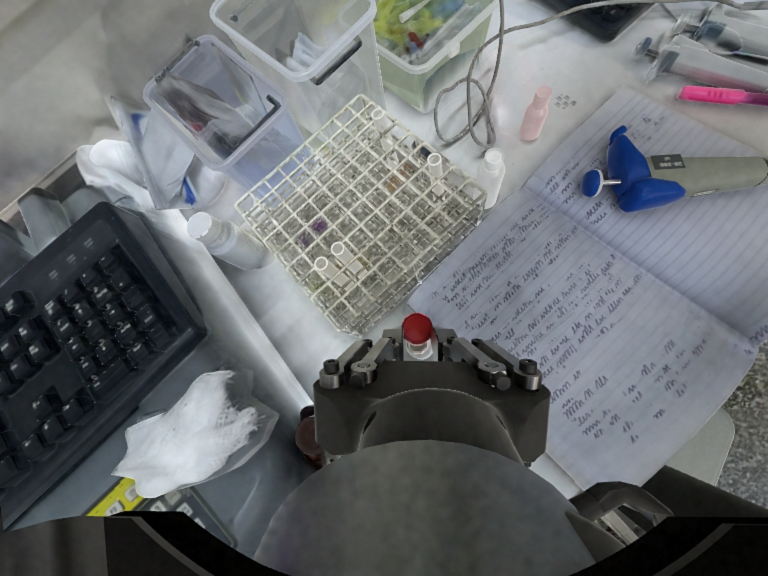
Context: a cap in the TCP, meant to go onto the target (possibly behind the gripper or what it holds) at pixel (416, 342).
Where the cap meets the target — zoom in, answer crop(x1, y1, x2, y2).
crop(360, 290, 460, 390)
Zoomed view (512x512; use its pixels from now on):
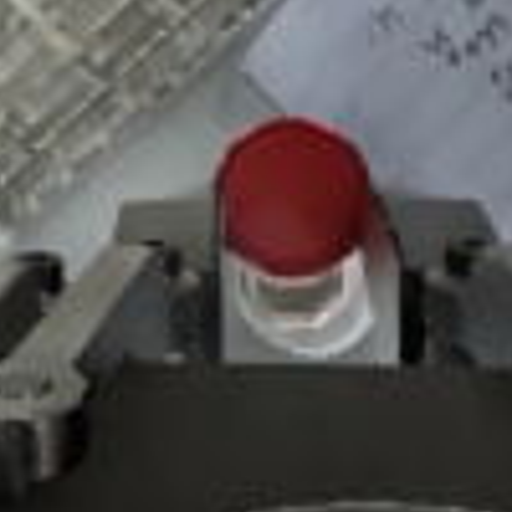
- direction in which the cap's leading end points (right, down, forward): [0.08, 0.26, 0.96]
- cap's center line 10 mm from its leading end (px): (291, 198)
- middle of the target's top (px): (290, 269)
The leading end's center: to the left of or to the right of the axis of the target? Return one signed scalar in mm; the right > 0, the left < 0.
1.8
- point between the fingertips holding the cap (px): (287, 196)
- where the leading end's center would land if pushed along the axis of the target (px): (300, 222)
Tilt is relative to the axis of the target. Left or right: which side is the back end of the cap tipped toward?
Right
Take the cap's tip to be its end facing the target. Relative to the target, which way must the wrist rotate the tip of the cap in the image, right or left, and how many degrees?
Right, 6.3 degrees
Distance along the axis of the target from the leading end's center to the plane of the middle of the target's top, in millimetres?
Can't tell exactly from nearly end-on: roughly 10 to 36 mm. A look from the side would settle it.
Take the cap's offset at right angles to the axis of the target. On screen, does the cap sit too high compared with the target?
Yes
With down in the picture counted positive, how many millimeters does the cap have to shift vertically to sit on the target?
7.4 mm
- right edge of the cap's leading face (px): (368, 206)
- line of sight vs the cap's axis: 7.5 degrees
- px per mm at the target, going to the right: 6.3
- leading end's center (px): (289, 207)
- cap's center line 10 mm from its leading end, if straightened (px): (283, 199)
